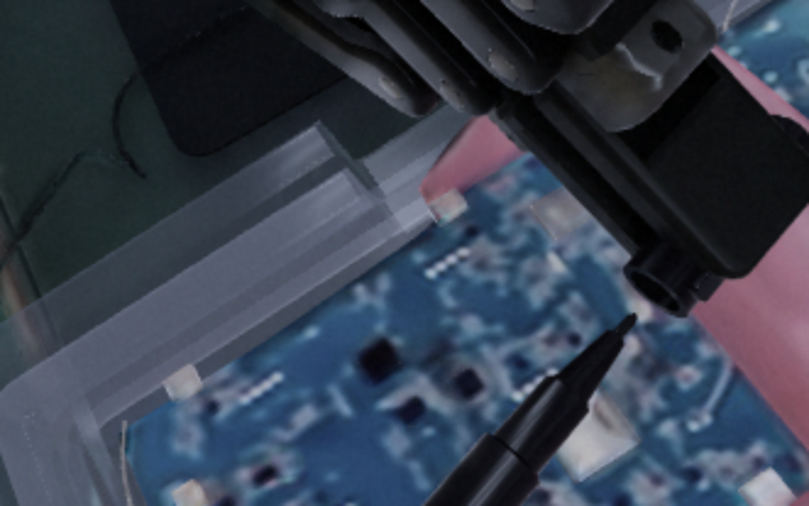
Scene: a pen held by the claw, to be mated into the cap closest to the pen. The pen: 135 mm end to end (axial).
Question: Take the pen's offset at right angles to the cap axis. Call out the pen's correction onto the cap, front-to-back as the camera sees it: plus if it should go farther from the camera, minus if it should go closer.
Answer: +2 mm

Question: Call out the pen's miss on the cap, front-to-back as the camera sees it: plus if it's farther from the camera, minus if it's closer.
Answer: -2 mm

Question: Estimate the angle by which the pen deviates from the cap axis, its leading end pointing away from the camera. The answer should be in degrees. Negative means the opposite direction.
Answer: 0

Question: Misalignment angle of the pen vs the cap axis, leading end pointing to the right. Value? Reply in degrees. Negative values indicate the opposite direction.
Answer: -1

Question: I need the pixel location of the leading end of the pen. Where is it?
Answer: (635, 314)

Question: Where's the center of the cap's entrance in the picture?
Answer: (654, 291)

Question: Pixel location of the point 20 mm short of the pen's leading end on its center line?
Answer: (543, 421)

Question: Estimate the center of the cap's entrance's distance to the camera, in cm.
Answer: 14.5 cm

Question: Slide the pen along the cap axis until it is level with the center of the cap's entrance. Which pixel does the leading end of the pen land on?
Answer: (658, 288)

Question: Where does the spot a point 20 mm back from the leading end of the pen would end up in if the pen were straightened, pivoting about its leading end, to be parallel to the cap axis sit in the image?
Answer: (542, 420)

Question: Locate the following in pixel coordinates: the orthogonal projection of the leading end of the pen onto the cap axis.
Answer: (632, 316)
